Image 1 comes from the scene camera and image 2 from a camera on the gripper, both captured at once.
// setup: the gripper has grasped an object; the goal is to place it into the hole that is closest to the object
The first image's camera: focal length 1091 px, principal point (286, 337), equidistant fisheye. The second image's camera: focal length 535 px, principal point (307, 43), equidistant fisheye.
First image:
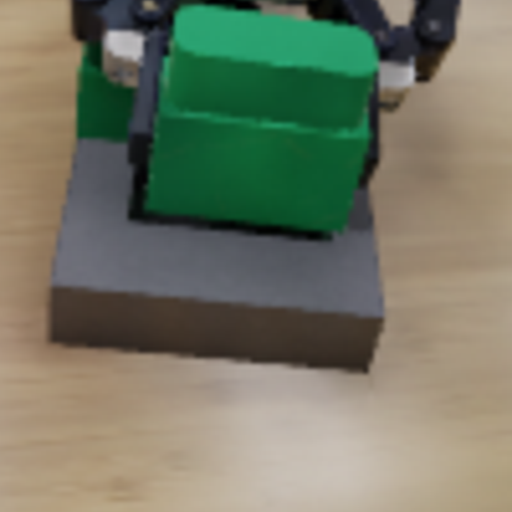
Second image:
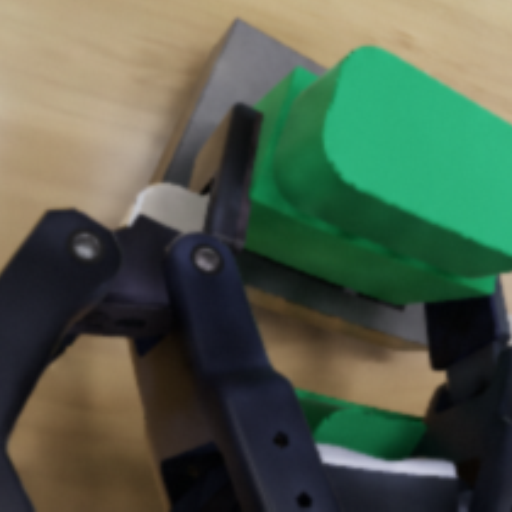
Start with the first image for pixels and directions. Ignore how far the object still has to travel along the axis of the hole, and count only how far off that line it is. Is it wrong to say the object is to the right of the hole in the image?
No
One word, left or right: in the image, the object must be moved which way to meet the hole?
left
